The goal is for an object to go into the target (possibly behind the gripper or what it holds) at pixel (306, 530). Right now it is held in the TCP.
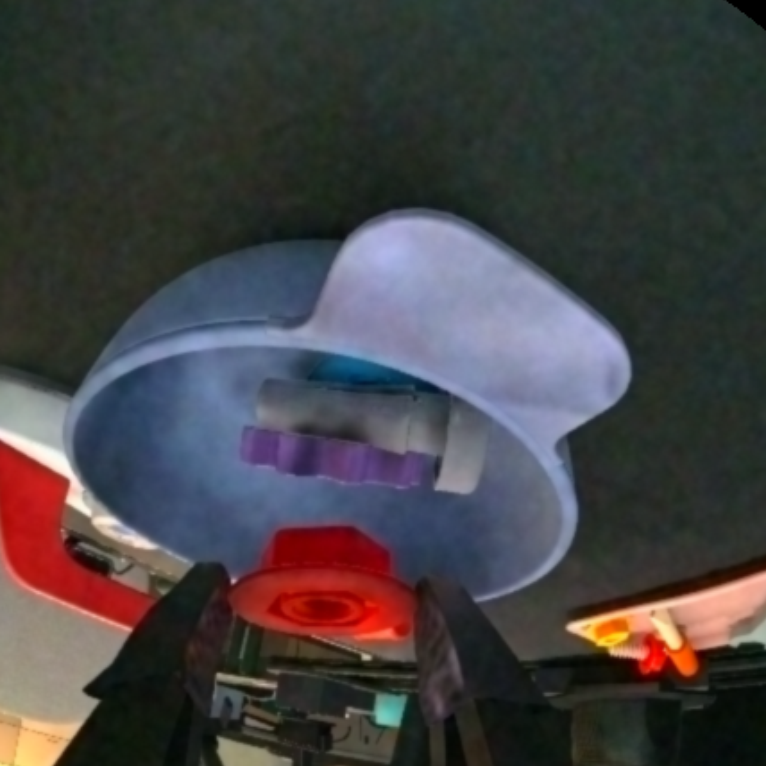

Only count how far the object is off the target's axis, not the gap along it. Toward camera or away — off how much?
10.3 mm toward the camera.
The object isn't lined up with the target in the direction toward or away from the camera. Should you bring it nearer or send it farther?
Farther
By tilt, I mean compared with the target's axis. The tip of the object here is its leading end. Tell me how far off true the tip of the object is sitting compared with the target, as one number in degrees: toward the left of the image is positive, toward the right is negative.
8°
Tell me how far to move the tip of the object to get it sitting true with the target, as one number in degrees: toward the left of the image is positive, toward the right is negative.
-8°
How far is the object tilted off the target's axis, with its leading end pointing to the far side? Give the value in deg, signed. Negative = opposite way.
+7
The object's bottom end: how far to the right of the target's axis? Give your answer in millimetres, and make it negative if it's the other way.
+5.0
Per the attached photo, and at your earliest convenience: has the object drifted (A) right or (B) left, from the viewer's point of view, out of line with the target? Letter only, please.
A
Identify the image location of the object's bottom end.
[324, 554]
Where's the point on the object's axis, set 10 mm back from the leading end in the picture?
[323, 600]
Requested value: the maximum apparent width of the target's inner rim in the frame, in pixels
495
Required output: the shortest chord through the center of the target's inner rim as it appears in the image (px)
239
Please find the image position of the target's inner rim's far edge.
[297, 593]
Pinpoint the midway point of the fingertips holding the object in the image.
[323, 571]
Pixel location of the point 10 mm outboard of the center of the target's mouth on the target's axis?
[297, 570]
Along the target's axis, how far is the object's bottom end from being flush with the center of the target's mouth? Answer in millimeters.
8.8 mm
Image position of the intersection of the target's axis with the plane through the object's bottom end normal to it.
[298, 565]
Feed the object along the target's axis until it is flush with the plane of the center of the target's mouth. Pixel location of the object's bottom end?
[332, 516]
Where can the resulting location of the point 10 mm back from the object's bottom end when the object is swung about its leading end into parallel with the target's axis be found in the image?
[315, 601]
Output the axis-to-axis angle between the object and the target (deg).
10
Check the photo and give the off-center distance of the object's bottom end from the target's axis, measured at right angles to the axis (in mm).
11.4
